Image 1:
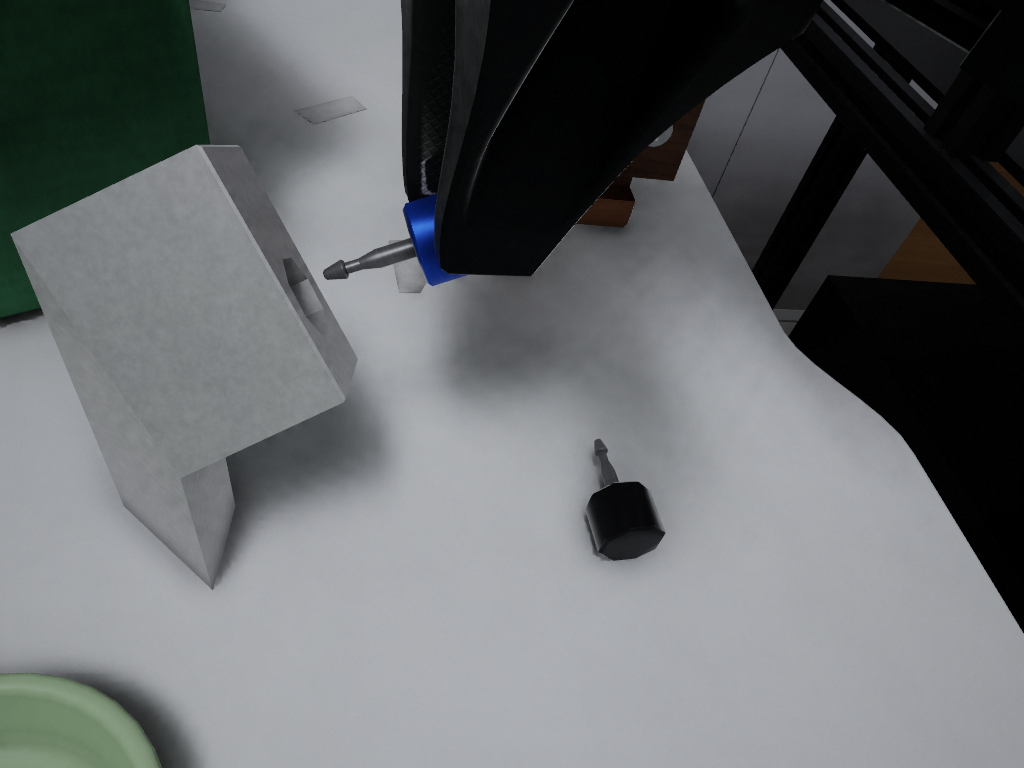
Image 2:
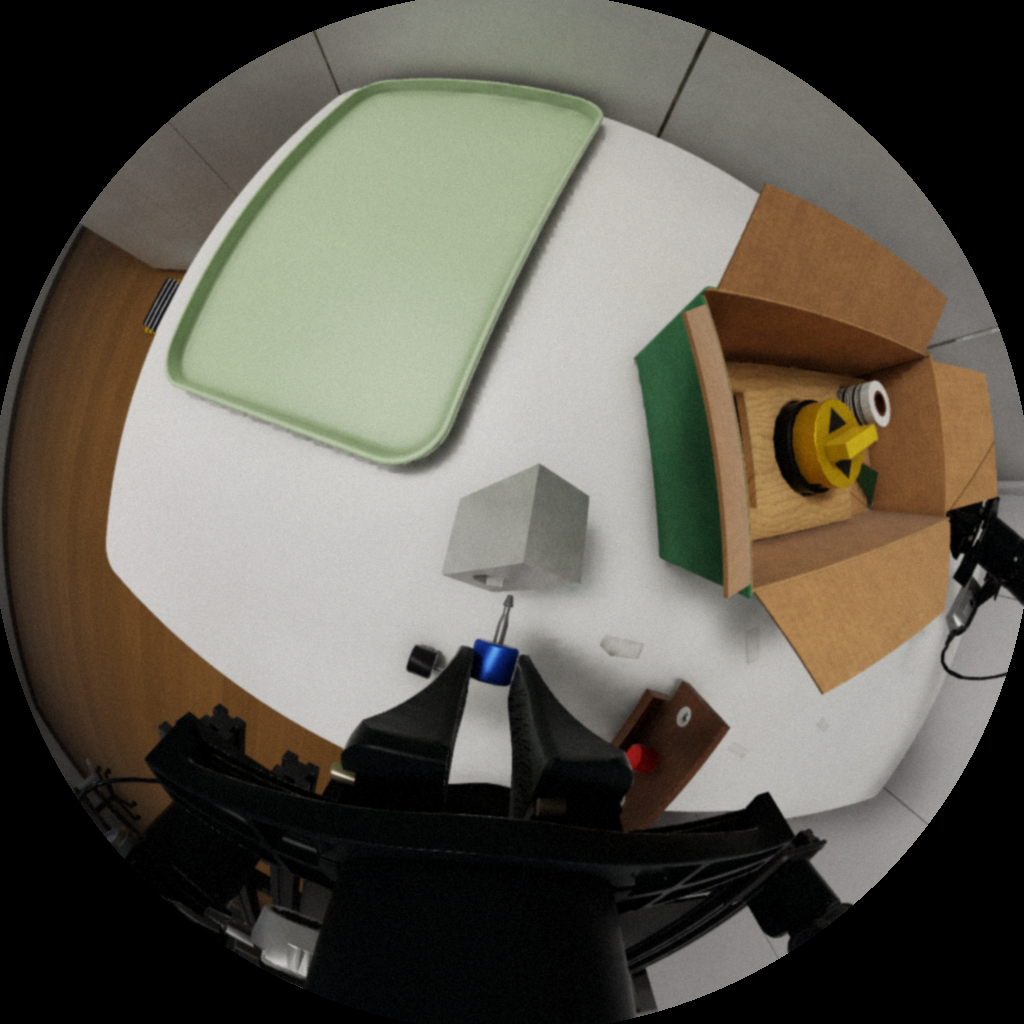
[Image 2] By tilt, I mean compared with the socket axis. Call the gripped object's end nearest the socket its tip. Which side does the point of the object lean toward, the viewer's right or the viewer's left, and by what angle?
The viewer's right, 4°
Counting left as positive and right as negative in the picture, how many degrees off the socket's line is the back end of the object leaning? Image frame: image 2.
4°
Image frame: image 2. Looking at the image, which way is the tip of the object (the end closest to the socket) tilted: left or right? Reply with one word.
right
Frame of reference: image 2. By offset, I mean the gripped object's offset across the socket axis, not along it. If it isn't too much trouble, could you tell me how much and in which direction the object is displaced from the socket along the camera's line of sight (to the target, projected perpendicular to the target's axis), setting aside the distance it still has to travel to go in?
4 mm away from the camera
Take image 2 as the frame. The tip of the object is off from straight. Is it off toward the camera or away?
toward
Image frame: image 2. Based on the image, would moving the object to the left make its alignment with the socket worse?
No
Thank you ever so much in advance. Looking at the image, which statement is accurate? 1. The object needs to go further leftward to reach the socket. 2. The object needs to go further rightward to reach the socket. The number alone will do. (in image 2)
1
